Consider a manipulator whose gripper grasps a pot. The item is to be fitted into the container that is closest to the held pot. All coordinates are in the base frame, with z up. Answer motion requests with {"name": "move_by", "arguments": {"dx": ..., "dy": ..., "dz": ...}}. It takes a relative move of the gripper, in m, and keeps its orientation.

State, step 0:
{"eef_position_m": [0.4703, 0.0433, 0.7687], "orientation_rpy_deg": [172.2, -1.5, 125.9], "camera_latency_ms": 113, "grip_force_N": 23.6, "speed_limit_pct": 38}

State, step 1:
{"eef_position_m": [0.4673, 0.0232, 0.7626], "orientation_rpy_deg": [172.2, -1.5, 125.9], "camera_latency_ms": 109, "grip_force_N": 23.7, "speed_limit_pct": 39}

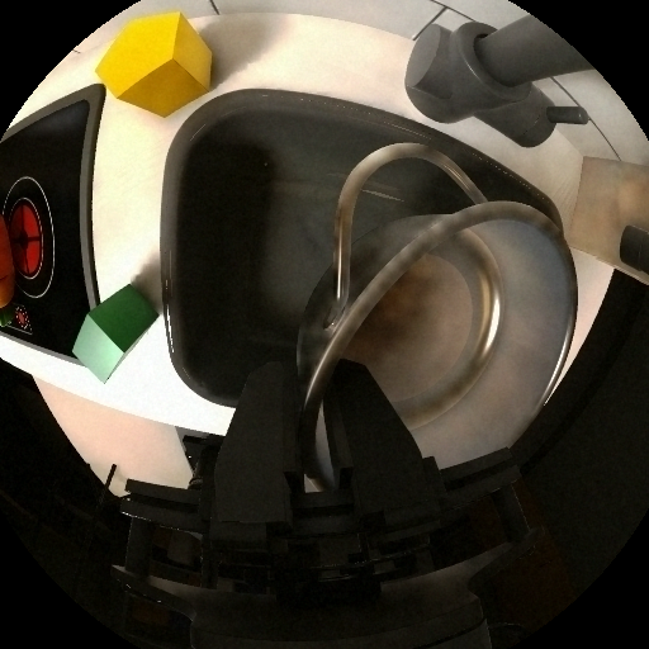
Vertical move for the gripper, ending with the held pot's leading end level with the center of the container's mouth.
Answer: {"name": "move_by", "arguments": {"dx": 0.0000, "dy": 0.0000, "dz": -0.0155}}
